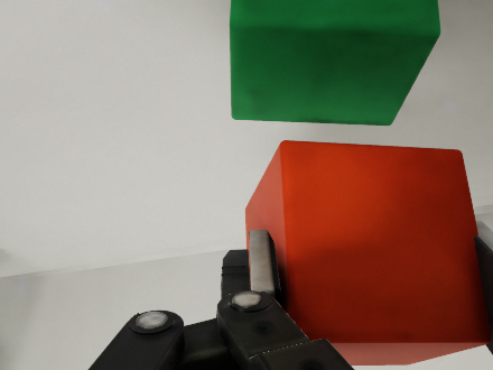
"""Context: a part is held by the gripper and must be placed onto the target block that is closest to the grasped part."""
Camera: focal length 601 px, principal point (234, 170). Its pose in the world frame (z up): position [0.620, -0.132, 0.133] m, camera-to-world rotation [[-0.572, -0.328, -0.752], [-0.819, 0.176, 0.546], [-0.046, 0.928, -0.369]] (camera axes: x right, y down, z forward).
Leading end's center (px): (342, 180)
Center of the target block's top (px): (321, 84)
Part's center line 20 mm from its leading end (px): (349, 246)
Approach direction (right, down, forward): [0.05, -0.93, 0.37]
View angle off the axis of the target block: 60°
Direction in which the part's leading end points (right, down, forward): [-0.03, -0.91, 0.40]
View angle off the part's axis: 68°
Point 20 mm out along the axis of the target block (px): (322, 152)
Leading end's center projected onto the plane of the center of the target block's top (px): (341, 122)
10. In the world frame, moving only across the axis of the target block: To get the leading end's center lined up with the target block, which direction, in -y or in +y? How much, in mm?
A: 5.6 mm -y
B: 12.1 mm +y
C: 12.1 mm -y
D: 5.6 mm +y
A
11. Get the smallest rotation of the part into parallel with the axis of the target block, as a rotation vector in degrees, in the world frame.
[-5, 1, 0]
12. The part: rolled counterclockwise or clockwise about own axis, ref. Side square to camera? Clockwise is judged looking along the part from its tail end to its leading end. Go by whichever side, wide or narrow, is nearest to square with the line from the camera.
Clockwise
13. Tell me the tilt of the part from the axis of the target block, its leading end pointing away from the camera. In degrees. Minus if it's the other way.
1
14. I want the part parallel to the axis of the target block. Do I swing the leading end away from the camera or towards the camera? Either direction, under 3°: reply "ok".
ok
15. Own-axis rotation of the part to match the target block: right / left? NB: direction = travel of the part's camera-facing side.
Left
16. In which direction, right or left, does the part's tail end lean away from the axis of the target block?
Right
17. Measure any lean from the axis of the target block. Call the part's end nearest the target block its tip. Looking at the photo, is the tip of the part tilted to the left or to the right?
To the left.
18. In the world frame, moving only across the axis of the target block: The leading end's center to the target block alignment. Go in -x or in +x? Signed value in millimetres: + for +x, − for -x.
23.8
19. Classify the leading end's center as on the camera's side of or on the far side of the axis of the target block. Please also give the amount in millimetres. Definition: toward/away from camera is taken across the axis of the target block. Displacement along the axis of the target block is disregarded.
23.9 mm to the far side
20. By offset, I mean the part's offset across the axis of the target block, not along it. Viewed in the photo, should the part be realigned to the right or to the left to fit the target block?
Left
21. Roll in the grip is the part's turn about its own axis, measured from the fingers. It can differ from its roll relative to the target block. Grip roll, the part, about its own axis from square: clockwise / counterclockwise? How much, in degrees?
13° clockwise
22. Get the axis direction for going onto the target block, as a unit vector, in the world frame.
[0.00, 0.00, -1.00]
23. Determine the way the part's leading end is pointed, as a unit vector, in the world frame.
[0.01, 0.08, -1.00]
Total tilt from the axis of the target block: 5°
